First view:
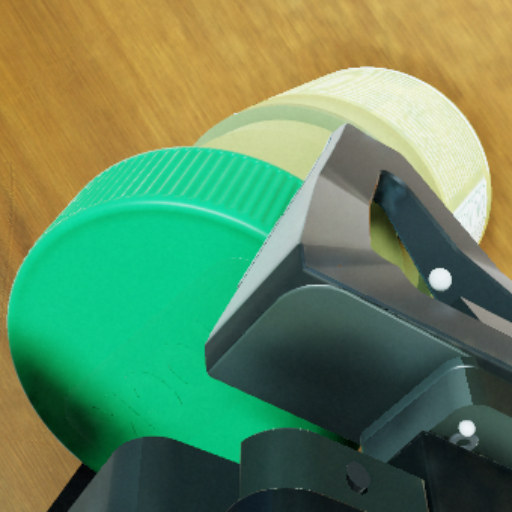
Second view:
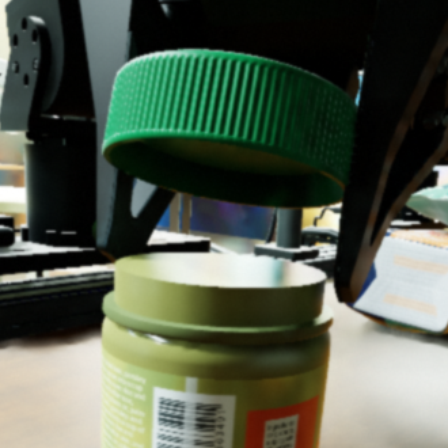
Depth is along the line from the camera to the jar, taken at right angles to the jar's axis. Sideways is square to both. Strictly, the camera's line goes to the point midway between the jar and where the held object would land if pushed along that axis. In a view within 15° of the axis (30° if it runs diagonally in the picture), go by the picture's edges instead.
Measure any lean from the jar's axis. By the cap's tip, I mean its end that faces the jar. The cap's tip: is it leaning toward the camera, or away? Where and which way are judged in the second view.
toward

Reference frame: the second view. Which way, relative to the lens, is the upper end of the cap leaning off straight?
Away from the lens

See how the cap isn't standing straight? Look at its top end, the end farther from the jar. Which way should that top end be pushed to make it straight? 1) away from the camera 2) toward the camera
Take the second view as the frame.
2

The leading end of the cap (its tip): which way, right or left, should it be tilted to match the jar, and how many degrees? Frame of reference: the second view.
Right, 6°
